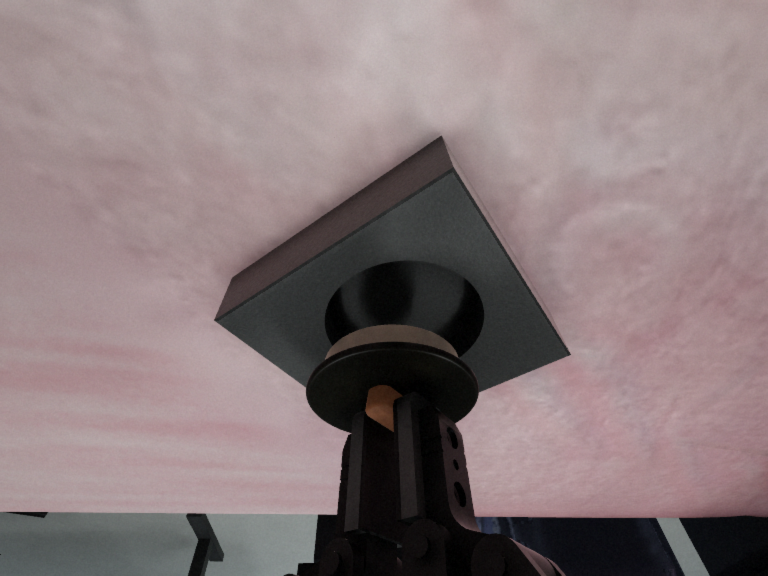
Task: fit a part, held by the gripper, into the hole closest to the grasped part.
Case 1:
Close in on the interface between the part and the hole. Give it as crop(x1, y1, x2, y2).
crop(270, 160, 580, 470)
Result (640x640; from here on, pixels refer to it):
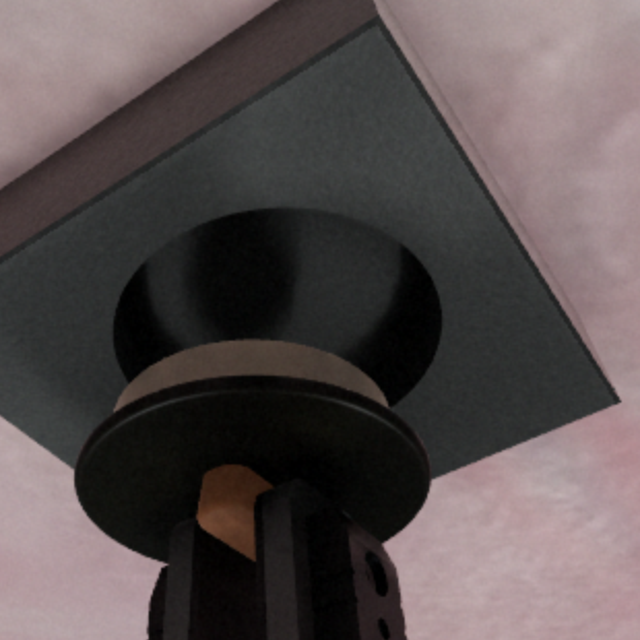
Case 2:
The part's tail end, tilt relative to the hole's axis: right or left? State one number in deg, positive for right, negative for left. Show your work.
Leading end at (251, 427)
20 mm back along its center line: (253, 531)
If it were straight, that would be at (256, 525)
The difference has a component of 3.5 px left
At about 6.25 px/mm, that's 3.5 / 6.25 = 0.6 mm
Its tail end leans asin(0.6 / 20) = 2° that way, so its leading end points right
Final answer: -2
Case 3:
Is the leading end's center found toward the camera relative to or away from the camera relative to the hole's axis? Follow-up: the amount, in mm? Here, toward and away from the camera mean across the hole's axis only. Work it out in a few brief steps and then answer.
Leading end at (251, 427), hole at (277, 340)
Gap along the axis ≈ 14.6 mm
Pushed straight in, it lands at (248, 367)
Its miss has a component of 24.4 px away from the camera
Scale that way ≈ 3.74 px/mm
Offset = 24.4 / 3.74 = 6.5 mm
Final answer: Away, 6.5 mm
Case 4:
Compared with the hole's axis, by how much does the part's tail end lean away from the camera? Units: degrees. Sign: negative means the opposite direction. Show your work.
Leading end at (251, 427)
20 mm back along its center line: (253, 531)
If it were straight, that would be at (256, 525)
The difference has a component of 6.3 px away from the camera
At about 3.6 px/mm, that's 6.3 / 3.6 = 1.8 mm
Its tail end leans asin(1.8 / 20) = 5° that way, so its leading end points toward the camera
Final answer: +5
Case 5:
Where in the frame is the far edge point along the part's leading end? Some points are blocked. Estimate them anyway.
(258, 498)
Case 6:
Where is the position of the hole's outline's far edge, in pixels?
(282, 444)
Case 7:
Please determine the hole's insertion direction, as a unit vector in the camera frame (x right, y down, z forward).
[-0.02, -0.63, 0.77]
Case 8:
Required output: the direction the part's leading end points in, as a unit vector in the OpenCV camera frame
[0.00, -0.70, 0.71]
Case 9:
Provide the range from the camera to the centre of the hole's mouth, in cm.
15.9 cm
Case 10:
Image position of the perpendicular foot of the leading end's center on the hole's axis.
(282, 400)
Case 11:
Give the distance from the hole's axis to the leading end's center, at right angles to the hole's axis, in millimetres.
8.7 mm
